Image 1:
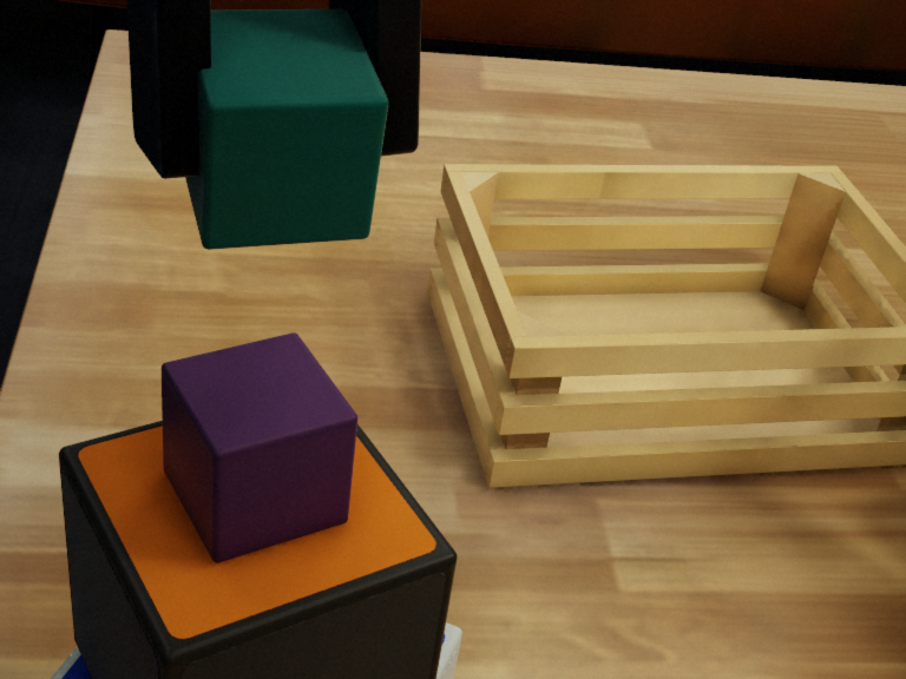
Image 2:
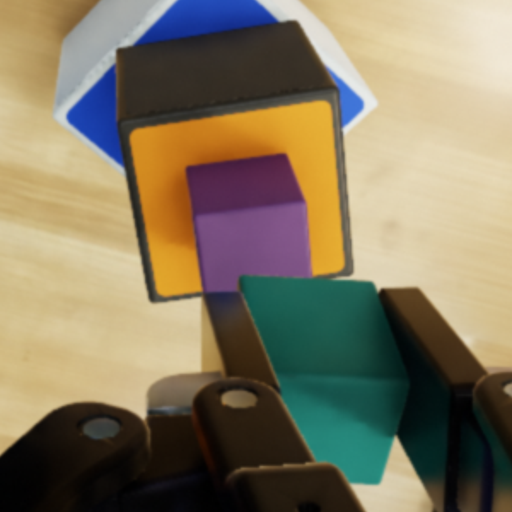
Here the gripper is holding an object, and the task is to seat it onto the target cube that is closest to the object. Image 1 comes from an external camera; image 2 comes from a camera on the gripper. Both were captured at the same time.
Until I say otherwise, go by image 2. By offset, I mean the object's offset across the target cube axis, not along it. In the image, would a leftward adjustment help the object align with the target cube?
Yes

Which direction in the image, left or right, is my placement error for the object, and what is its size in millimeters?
Right, 4 mm

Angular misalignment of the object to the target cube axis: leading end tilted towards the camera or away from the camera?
towards

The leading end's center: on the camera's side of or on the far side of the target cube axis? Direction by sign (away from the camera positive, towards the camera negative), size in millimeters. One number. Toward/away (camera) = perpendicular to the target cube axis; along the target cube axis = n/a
-5

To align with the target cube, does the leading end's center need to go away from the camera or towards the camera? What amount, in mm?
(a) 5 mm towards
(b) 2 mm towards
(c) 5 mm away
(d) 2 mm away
c

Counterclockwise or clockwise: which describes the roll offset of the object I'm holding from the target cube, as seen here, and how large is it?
Clockwise, 12°.

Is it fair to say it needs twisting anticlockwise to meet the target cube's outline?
Yes

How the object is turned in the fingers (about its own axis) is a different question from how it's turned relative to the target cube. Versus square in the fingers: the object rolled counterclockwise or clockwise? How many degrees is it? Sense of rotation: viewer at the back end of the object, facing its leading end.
5 degrees clockwise

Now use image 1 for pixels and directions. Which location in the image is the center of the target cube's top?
[258, 388]

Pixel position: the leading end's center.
[271, 194]

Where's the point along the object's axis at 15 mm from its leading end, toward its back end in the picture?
[278, 113]

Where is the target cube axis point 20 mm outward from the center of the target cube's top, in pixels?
[262, 289]

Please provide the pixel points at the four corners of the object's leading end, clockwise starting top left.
[177, 150], [332, 143], [370, 241], [202, 252]

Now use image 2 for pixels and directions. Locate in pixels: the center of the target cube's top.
[254, 257]

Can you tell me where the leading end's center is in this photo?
[295, 327]

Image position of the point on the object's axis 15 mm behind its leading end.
[310, 387]

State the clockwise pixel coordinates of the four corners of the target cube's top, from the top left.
[192, 216], [307, 200], [315, 297], [204, 311]

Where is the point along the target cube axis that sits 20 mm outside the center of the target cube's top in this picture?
[268, 310]

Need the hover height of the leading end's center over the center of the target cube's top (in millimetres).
34

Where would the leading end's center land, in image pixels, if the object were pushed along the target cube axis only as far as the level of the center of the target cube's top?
[268, 234]

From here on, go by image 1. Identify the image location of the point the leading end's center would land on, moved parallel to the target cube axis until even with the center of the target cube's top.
[264, 364]

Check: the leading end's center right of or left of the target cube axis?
right

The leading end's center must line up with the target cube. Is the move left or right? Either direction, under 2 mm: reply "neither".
neither

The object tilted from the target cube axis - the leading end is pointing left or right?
left
